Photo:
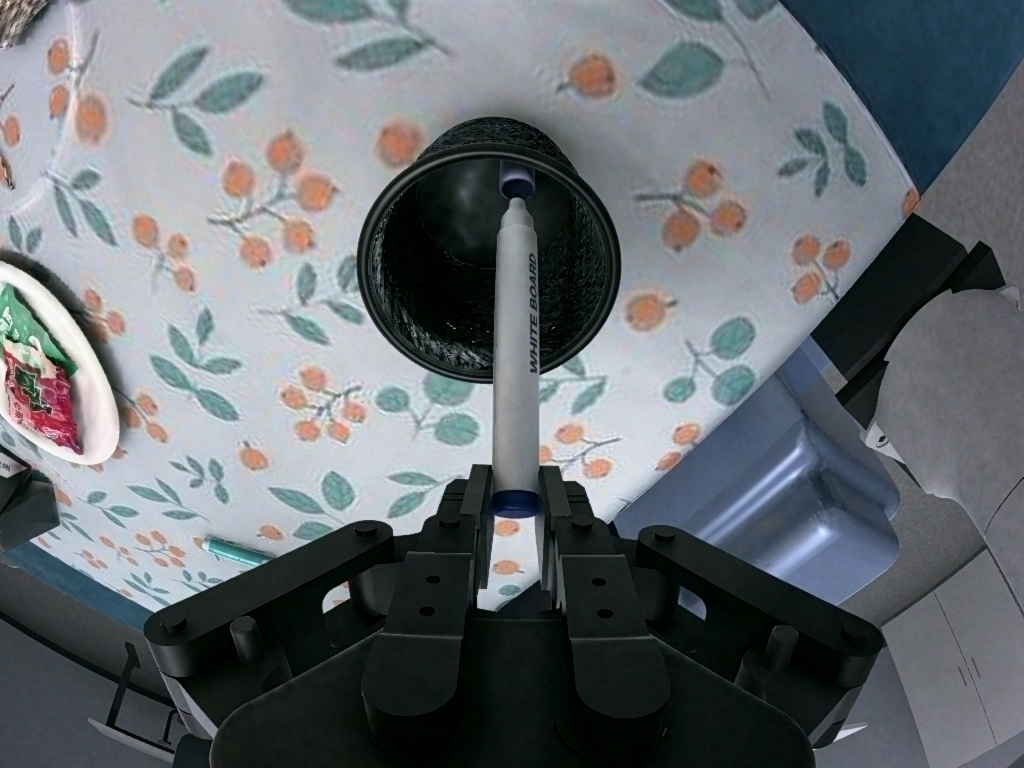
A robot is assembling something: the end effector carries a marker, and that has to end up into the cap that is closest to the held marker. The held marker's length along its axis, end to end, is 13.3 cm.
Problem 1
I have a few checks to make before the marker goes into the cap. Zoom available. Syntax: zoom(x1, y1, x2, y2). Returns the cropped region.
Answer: zoom(460, 110, 600, 250)
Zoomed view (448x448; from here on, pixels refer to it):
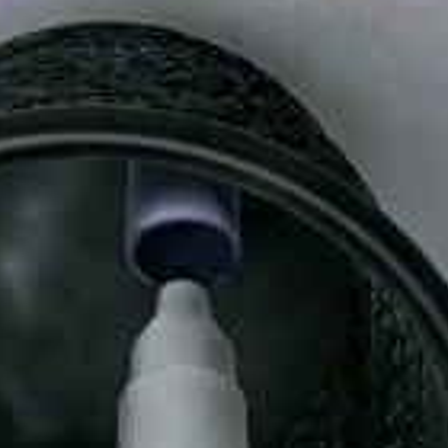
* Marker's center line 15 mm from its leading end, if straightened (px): (184, 355)
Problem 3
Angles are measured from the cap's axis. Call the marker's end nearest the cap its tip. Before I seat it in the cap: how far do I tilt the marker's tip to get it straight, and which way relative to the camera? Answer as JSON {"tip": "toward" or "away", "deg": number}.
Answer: {"tip": "toward", "deg": 7}
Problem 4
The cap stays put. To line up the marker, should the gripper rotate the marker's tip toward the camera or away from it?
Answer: Rotate the tip 7° toward the camera.
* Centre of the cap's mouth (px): (183, 255)
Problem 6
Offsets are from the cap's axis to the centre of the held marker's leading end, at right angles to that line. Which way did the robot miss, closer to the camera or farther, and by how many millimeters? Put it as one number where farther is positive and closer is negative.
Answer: -7.3 mm
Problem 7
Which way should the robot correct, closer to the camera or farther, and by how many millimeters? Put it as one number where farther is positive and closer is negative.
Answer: +7.3 mm
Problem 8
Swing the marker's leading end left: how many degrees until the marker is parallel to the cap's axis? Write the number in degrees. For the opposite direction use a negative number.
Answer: 1
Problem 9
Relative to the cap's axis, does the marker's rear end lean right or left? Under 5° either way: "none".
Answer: none
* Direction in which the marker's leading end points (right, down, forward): [0.01, -0.89, 0.46]
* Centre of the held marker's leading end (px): (183, 268)
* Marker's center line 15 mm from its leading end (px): (182, 345)
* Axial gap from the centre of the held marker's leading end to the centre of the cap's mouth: 9.1 mm
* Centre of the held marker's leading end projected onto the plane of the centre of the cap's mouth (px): (182, 219)
